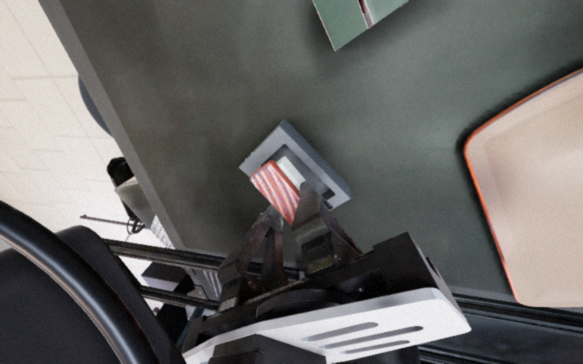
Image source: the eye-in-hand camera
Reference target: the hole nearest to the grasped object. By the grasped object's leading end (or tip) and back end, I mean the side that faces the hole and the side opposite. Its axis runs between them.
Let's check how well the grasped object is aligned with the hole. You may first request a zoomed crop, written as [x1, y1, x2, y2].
[210, 110, 370, 270]
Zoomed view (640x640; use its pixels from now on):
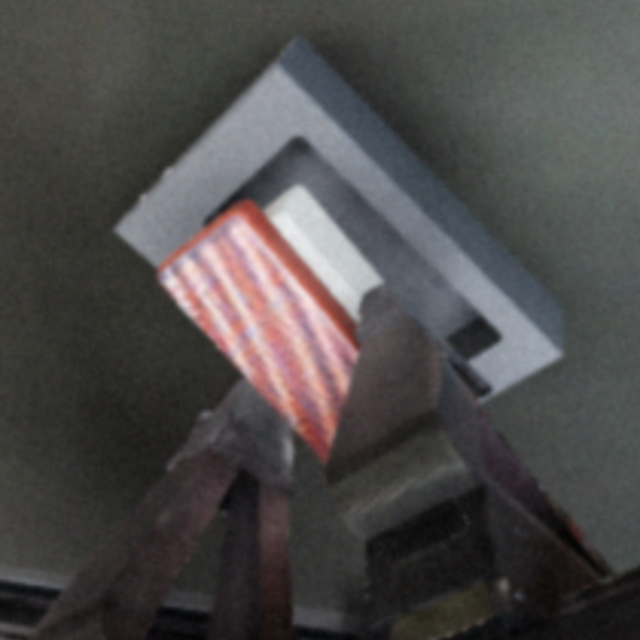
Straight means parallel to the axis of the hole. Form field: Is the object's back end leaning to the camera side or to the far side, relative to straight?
The back end leans 8° to the camera side.
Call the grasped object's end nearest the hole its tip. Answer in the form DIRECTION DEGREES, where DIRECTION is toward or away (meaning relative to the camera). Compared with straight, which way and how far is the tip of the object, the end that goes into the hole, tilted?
away 8
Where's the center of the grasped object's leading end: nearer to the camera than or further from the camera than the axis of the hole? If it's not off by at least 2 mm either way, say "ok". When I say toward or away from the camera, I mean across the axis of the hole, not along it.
Further
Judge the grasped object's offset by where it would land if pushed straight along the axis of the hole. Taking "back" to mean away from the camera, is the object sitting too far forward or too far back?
too far back
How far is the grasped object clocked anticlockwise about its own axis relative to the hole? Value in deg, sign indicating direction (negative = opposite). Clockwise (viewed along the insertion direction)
-4
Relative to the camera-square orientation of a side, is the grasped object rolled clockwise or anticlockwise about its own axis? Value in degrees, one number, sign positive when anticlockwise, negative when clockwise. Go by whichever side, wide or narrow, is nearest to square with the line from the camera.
-34
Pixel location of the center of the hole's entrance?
(352, 281)
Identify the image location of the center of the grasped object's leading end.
(340, 327)
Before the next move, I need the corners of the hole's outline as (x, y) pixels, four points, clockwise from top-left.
(199, 224), (298, 132), (505, 338), (397, 404)
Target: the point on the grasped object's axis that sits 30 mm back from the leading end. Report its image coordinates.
(318, 392)
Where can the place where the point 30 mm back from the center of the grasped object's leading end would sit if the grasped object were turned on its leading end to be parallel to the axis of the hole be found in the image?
(314, 407)
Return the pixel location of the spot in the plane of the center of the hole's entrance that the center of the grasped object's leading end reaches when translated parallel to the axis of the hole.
(347, 307)
